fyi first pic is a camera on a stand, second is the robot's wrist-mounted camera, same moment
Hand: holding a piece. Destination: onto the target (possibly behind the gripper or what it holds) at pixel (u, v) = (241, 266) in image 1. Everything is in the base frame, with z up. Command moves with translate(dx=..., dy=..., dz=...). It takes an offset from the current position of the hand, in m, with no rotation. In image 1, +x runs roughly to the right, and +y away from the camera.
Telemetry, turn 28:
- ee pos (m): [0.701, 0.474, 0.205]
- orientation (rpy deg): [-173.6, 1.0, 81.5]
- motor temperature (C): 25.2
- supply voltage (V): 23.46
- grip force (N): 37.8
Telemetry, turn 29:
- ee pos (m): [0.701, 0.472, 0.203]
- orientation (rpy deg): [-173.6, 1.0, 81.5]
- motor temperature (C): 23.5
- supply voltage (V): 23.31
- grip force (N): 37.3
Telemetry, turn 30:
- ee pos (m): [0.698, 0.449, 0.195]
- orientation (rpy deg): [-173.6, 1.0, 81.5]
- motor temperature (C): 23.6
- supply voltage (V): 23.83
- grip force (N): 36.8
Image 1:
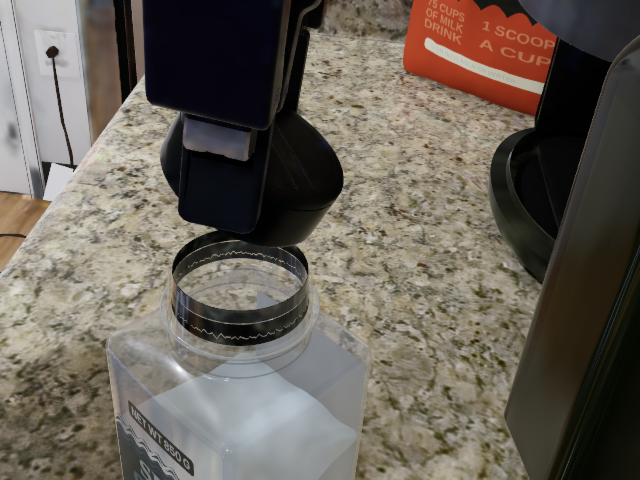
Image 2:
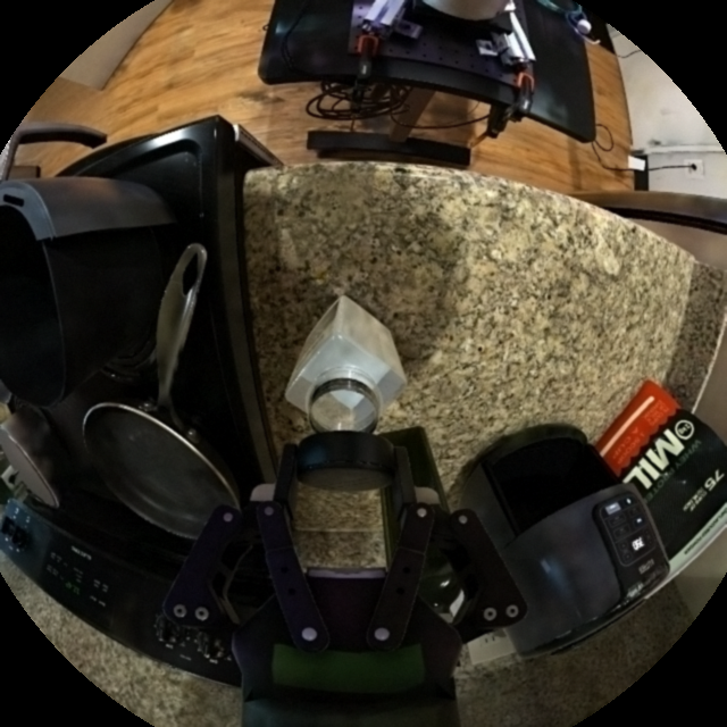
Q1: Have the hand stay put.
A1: translate(dx=0.000, dy=0.000, dz=0.000)
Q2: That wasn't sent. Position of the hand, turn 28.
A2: [0.701, 0.474, 0.205]
